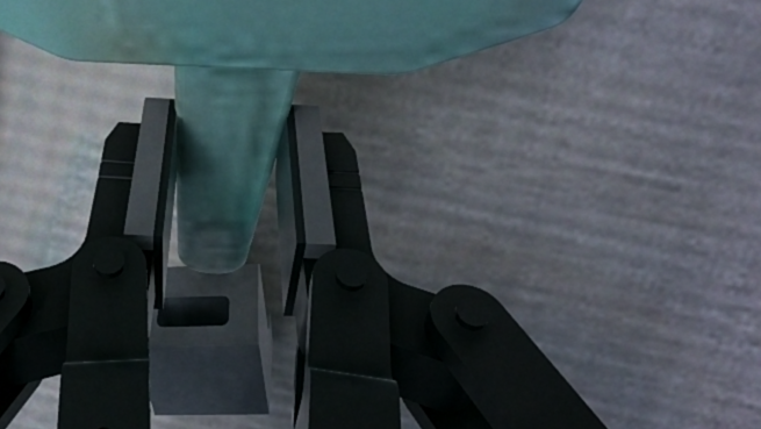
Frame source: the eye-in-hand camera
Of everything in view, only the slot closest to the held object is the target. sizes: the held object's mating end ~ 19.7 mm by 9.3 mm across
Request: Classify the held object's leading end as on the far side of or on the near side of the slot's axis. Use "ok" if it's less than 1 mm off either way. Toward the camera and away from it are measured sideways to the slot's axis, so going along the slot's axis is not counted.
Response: Near side
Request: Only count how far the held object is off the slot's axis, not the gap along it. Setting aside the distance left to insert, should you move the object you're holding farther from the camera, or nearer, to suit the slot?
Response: Farther
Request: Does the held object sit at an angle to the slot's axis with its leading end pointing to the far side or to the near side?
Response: Far side
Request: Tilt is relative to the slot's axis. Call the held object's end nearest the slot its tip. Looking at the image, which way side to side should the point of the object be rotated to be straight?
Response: Right
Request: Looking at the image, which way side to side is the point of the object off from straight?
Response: Left
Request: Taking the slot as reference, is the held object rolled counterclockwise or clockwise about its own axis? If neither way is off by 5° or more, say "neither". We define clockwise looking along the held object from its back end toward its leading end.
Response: neither
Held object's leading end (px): (211, 260)
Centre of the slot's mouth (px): (193, 311)
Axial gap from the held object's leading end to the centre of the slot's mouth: 24.4 mm
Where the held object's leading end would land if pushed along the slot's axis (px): (222, 316)
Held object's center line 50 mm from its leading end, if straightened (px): (184, 113)
